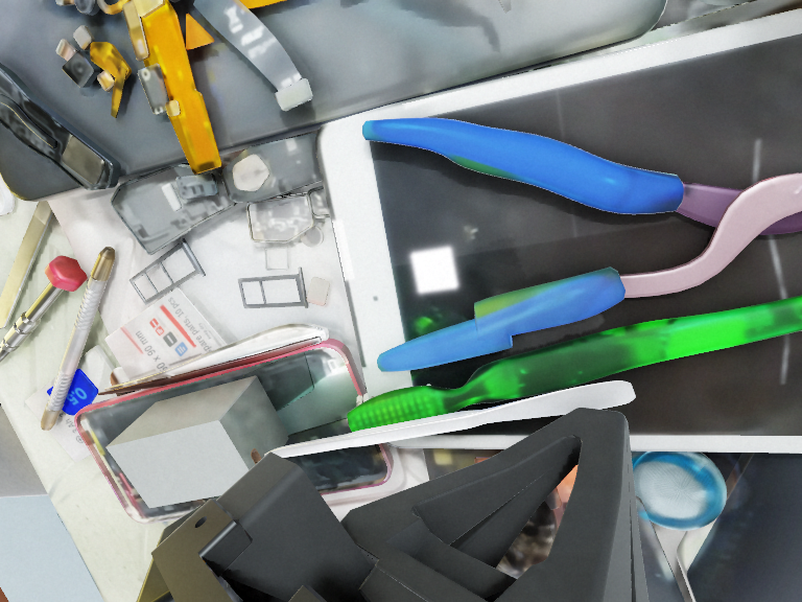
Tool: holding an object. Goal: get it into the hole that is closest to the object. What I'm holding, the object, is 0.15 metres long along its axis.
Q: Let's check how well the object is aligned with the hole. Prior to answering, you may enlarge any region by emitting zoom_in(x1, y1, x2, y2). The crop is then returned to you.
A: zoom_in(220, 420, 330, 530)
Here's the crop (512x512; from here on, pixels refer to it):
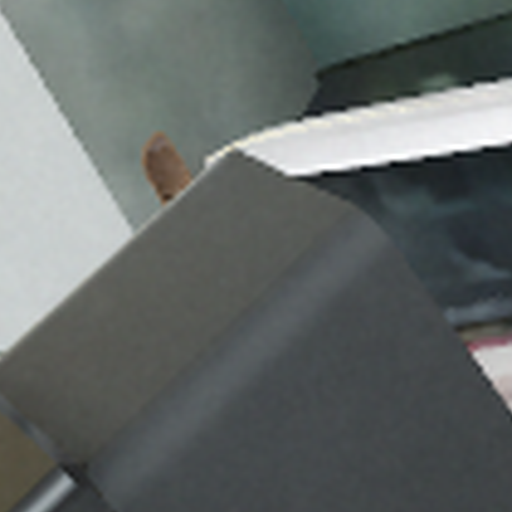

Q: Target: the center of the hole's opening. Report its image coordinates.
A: [169, 176]

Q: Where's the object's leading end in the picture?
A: [206, 164]

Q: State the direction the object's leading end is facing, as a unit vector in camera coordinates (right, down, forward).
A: [-0.84, 0.28, 0.46]

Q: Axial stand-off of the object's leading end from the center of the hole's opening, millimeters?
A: 2.1 mm

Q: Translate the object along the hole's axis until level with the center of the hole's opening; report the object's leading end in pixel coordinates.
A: [187, 168]

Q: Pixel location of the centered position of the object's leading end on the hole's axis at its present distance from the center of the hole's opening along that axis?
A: [188, 172]

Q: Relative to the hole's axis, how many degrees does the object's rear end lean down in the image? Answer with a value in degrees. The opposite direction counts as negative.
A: 1.0

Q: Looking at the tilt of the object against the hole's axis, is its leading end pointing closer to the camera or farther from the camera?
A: farther

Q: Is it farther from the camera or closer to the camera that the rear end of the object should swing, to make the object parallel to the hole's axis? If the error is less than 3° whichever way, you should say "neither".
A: farther

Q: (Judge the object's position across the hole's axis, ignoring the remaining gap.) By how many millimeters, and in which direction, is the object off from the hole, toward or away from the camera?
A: 2.8 mm away from the camera

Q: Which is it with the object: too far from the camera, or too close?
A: Too far from the camera, 2.8 mm.
